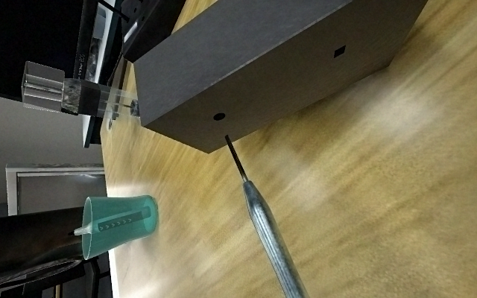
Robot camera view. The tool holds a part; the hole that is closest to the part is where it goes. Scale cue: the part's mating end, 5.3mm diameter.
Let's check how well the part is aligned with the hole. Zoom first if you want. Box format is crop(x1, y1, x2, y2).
crop(180, 90, 290, 200)
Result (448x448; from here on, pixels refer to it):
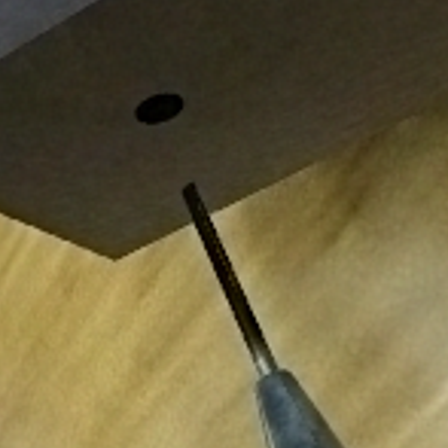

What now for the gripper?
Tilt the part's back end 4° to the left and 12° away from the viewer, pivoting on its leading end. Then guide it straight in.

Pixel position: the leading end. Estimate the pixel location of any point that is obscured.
(187, 187)

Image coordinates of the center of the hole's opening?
(159, 109)

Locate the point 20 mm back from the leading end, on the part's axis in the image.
(253, 335)

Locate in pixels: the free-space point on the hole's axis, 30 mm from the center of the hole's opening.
(238, 345)

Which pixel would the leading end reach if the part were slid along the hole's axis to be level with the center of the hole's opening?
(160, 106)

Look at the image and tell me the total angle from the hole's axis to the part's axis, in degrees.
13
